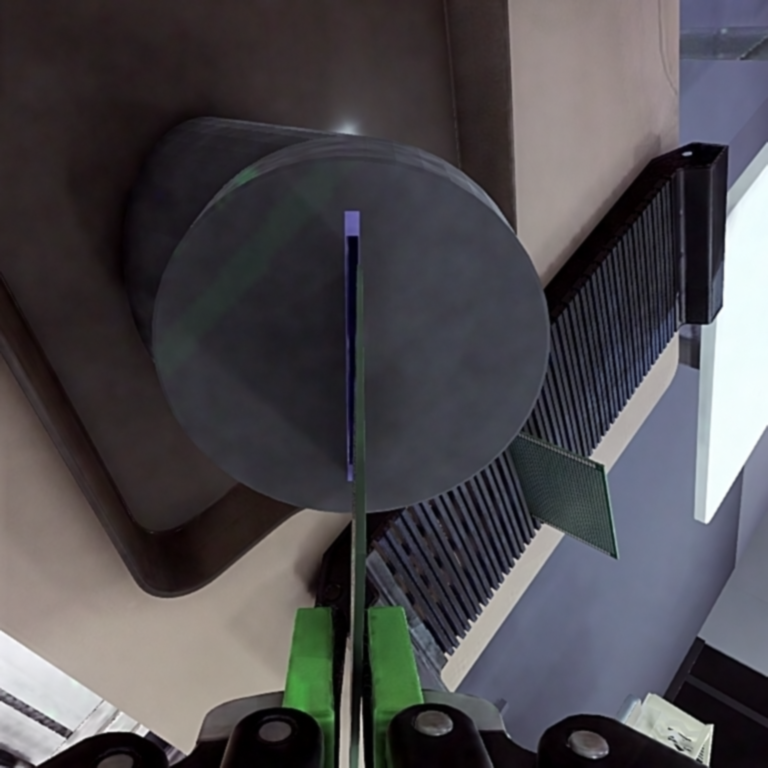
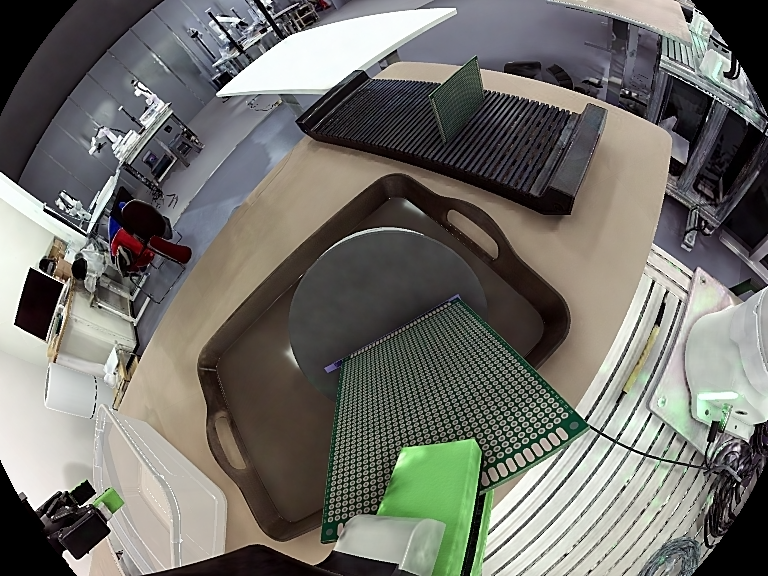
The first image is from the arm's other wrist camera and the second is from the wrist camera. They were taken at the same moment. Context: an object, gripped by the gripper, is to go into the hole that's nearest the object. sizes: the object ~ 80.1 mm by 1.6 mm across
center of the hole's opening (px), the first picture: (352,360)
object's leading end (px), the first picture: (356,381)
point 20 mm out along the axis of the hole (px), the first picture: (352,391)
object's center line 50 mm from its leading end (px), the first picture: (356,476)
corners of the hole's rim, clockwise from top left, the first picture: (345,235), (358,235), (358,464), (348,464)
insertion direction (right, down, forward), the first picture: [-0.02, -0.49, 0.87]
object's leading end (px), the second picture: (400,329)
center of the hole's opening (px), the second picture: (390,335)
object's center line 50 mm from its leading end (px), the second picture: (412,372)
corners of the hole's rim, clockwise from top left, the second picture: (333,363), (448,300), (450,305), (336,367)
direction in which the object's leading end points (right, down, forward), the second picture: [-0.06, -0.24, 0.97]
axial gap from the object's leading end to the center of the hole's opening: 1.6 mm
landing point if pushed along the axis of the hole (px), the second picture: (399,328)
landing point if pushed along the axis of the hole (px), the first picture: (356,379)
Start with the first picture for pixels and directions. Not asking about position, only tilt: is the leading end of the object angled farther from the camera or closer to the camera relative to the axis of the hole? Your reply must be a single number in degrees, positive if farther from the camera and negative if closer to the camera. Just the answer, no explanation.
-1
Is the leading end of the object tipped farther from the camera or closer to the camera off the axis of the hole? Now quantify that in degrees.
closer, 1°
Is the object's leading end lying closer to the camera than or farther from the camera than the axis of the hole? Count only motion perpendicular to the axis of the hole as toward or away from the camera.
farther
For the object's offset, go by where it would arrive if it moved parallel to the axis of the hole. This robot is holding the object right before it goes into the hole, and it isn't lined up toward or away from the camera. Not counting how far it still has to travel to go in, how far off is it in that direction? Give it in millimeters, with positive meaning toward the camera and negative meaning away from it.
-6.9 mm
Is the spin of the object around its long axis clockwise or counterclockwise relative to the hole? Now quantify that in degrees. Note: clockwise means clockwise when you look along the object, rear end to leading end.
clockwise, 1°
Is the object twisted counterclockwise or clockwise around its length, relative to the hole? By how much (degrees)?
clockwise, 1°
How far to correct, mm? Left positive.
1.4 mm
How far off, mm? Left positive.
-1.4 mm
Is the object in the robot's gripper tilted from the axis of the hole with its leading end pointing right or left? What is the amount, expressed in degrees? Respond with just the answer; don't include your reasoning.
0°
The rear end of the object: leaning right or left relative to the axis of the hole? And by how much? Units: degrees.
0°
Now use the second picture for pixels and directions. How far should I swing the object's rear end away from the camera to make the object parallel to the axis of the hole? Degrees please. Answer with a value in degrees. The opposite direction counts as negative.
1
